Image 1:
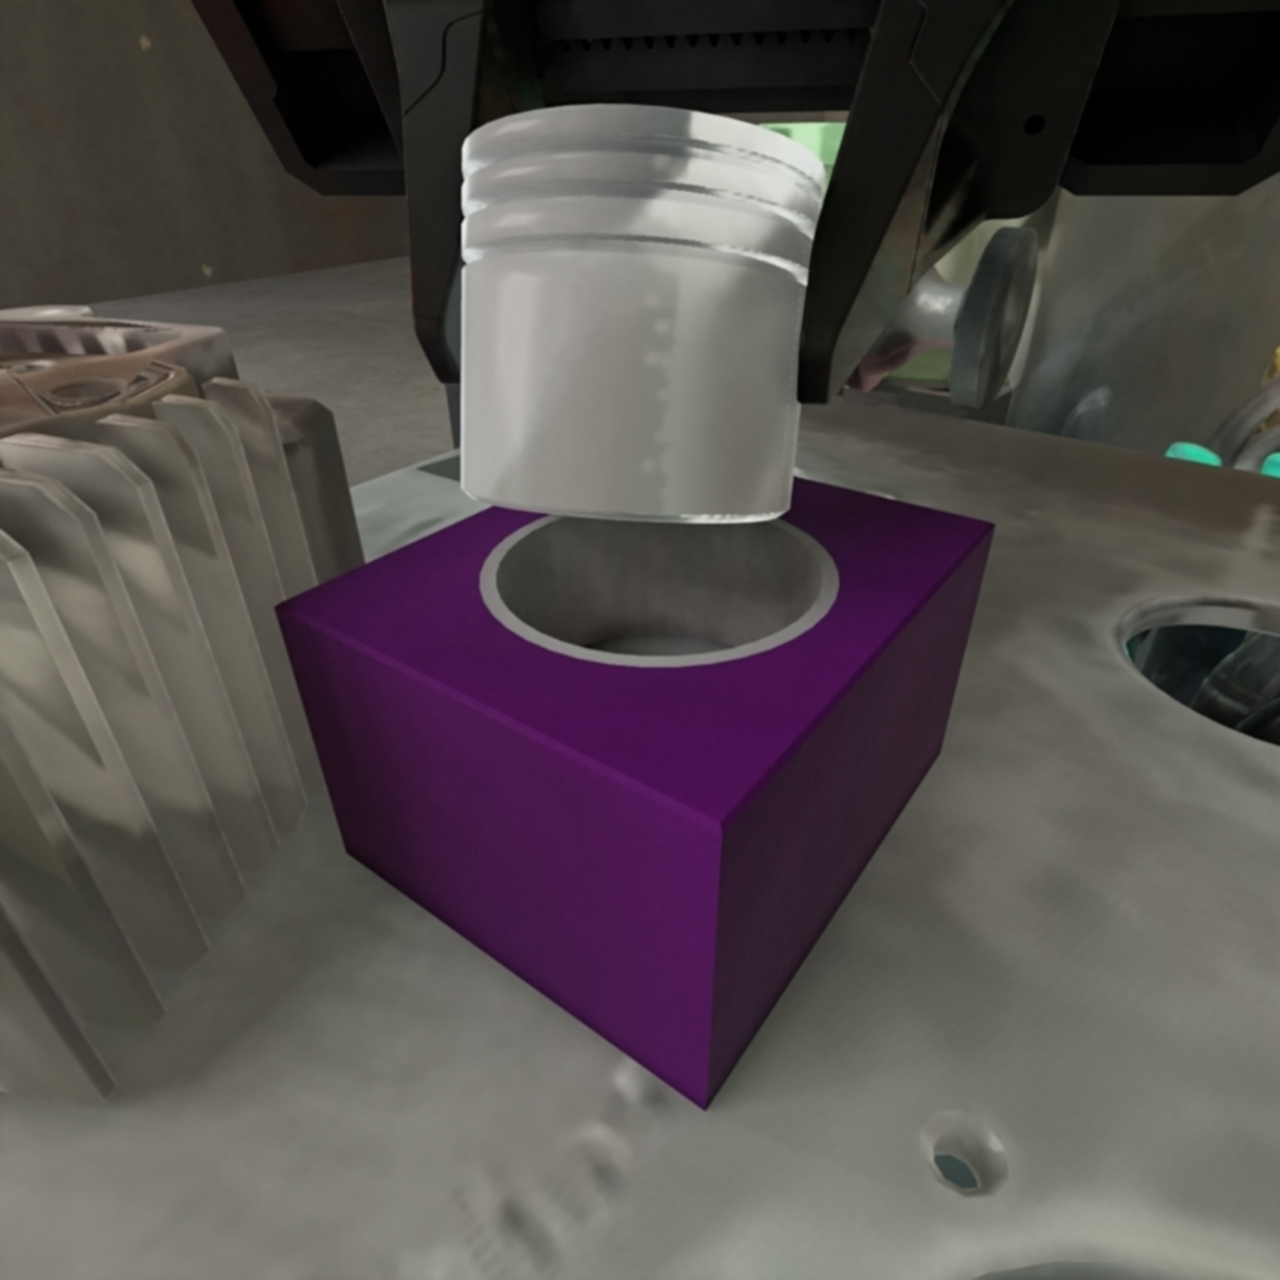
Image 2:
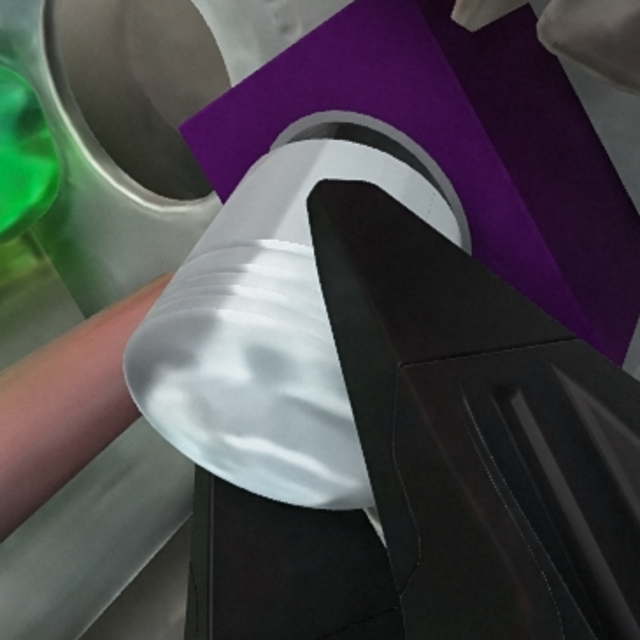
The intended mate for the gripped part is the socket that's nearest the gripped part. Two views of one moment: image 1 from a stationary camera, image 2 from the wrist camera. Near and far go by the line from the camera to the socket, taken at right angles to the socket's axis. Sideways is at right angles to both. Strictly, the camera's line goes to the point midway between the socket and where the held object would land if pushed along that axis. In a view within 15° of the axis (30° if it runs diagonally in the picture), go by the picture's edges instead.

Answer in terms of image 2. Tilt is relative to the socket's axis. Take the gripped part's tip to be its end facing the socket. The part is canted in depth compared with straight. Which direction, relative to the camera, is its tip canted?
Away from the camera
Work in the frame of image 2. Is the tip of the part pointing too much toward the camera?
No
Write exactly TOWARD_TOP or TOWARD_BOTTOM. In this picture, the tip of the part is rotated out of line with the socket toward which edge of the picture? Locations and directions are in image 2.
TOWARD_TOP
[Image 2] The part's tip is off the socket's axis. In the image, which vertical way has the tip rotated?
Up
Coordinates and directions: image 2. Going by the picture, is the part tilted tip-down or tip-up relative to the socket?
tip-up
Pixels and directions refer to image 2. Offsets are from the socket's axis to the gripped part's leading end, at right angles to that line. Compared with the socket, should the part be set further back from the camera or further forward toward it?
Further back
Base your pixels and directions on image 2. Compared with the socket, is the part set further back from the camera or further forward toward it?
Further forward
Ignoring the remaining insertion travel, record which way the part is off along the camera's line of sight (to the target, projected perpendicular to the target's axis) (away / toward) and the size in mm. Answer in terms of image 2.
Toward, 4.8 mm
